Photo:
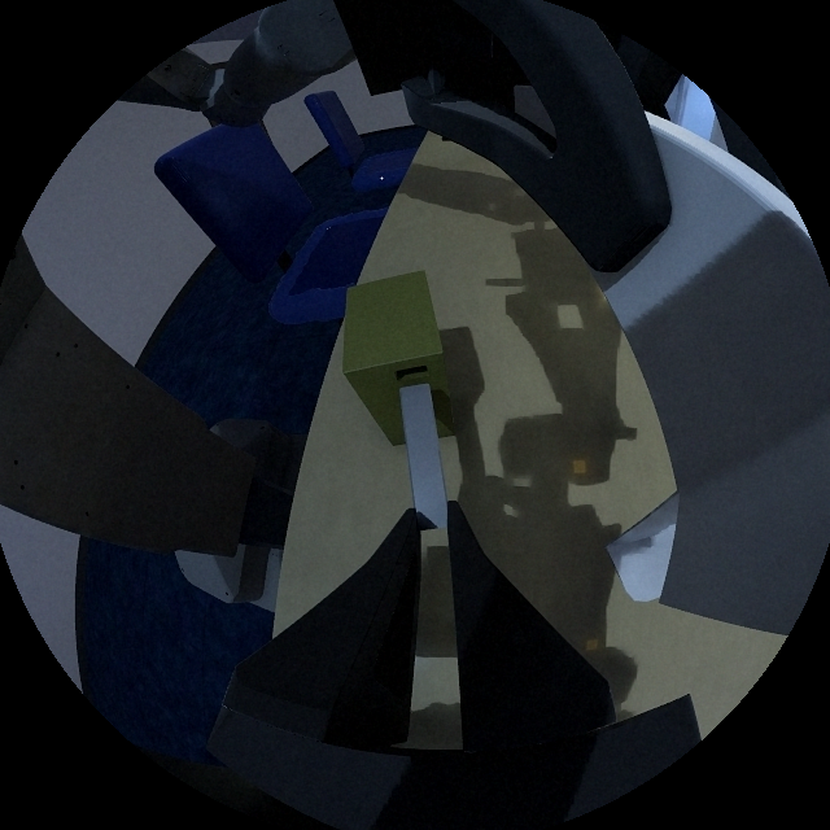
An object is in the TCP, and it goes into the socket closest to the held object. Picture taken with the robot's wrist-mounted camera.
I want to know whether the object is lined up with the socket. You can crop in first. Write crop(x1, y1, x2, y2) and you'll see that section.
crop(330, 340, 480, 490)
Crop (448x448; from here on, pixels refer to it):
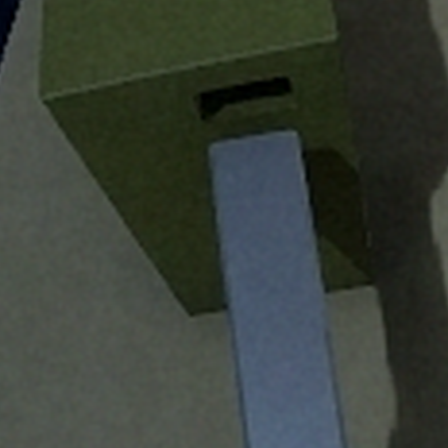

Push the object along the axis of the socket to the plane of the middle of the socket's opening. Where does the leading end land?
(250, 112)

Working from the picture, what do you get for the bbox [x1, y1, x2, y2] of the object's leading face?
[207, 128, 300, 164]

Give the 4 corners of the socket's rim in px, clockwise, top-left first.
(190, 94), (289, 75), (297, 106), (203, 124)

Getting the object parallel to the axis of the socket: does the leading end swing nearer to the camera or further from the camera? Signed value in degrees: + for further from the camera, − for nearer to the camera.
5

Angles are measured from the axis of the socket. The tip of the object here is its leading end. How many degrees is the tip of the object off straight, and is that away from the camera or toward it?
5°, toward the camera

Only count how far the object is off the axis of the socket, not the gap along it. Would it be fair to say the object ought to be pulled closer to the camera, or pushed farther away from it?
pulled

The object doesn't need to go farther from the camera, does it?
No, it doesn't.

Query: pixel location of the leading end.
(254, 147)

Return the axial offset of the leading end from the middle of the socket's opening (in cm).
0.6

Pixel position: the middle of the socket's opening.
(245, 100)

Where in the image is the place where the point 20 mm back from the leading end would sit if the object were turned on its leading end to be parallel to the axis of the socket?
(272, 286)

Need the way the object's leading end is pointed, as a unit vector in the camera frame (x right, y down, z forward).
[-0.12, -0.91, 0.39]

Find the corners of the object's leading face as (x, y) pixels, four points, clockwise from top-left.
(207, 144), (296, 128), (300, 150), (214, 164)

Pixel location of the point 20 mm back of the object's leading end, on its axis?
(275, 291)
